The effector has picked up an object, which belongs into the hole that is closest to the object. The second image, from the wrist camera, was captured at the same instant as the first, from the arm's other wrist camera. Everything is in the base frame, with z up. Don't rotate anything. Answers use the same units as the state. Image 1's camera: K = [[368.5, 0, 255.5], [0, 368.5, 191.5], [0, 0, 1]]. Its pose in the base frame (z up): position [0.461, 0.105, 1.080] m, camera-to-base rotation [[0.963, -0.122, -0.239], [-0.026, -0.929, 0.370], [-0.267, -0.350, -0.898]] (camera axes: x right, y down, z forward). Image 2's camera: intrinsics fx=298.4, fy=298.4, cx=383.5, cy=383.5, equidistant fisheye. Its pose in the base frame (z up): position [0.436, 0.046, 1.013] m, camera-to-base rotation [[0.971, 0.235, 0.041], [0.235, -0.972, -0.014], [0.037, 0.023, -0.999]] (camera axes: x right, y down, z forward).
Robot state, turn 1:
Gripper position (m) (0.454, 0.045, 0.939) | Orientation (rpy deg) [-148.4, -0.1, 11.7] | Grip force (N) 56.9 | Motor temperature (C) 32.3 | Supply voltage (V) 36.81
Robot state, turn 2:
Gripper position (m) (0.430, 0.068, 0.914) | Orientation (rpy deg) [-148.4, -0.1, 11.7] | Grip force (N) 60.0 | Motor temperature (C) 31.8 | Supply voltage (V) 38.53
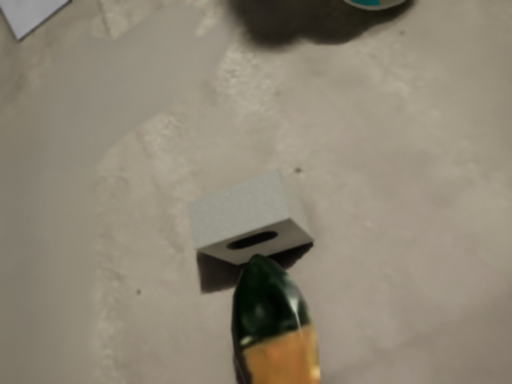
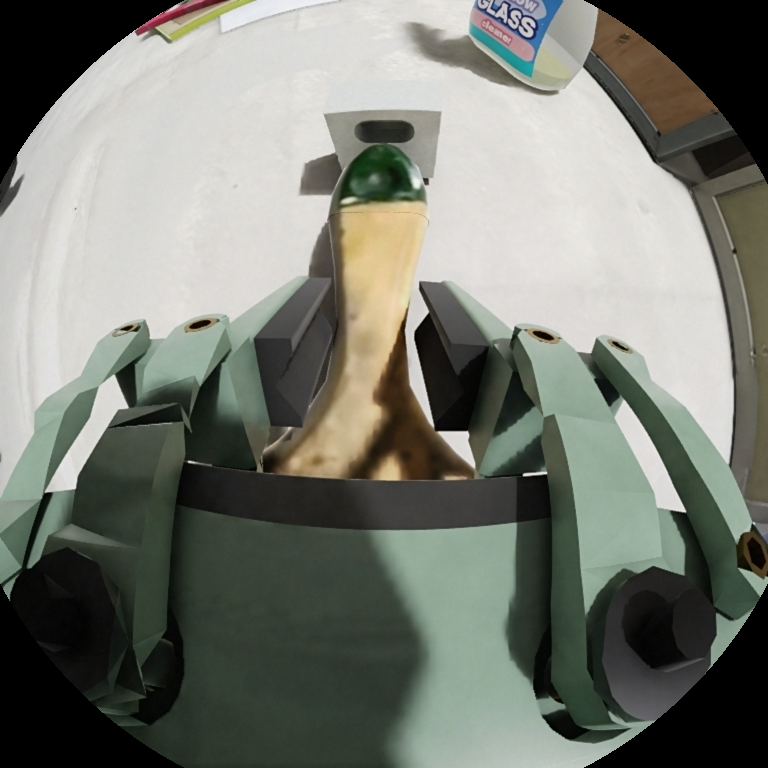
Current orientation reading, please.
[-148.4, -0.1, 11.7]
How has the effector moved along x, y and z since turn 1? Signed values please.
(-0.024, 0.023, -0.025)
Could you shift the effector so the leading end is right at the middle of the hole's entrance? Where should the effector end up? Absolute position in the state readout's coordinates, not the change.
(0.429, 0.074, 0.917)
